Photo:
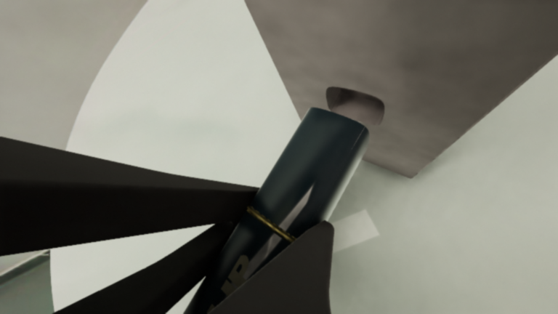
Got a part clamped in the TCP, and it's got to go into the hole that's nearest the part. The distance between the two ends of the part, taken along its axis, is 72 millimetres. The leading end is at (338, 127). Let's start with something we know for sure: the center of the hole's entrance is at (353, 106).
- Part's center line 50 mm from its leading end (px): (258, 265)
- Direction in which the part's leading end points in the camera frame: [0.52, -0.84, 0.14]
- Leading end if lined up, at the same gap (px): (337, 136)
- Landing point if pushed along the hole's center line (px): (355, 95)
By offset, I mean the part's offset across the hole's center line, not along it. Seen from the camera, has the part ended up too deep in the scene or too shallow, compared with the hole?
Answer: Too shallow
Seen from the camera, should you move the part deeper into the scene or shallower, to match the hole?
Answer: Deeper
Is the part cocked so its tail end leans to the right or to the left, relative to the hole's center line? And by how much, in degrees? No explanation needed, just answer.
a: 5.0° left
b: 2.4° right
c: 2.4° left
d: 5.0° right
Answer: c
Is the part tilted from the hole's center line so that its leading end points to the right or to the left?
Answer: Right
